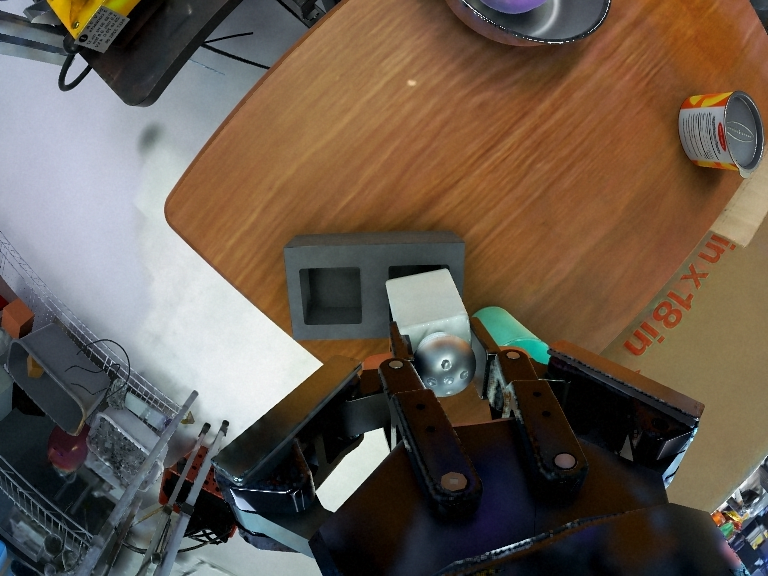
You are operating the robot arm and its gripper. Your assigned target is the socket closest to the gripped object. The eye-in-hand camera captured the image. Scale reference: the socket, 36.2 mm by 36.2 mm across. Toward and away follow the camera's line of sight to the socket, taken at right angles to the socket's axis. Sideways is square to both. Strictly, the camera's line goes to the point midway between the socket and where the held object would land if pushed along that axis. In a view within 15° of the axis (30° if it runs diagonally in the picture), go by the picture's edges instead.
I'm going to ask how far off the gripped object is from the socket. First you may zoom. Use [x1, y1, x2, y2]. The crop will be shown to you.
[330, 240, 500, 410]
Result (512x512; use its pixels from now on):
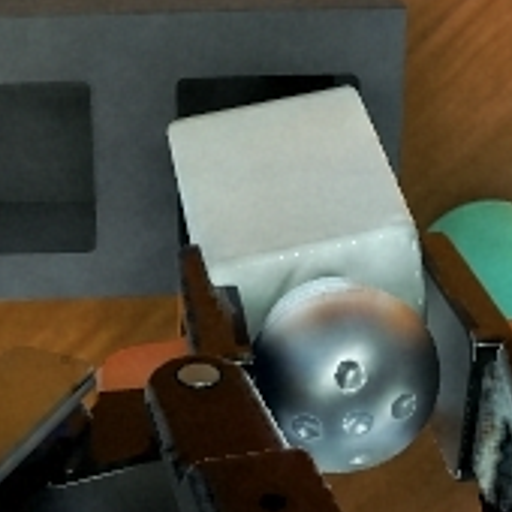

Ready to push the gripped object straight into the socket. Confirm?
No. Twist the gripped object 10° clockwise, as seen from its tail end. Then guide it straight in.

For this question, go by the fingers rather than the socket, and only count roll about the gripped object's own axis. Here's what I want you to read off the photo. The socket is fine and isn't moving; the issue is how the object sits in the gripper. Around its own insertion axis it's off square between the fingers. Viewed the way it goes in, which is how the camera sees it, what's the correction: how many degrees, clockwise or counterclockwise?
10 degrees clockwise

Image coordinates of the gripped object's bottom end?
(276, 190)

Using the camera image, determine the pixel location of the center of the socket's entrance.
(268, 163)

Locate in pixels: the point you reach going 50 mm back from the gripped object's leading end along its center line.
(320, 315)

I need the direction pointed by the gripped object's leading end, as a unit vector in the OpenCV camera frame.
[-0.03, -0.32, 0.95]

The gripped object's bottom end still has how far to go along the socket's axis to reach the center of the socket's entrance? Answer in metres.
0.0155 m

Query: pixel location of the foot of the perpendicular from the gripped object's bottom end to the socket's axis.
(278, 191)

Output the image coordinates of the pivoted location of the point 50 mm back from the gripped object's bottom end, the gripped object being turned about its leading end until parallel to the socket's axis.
(319, 313)

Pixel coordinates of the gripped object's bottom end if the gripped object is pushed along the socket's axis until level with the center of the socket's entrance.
(266, 162)
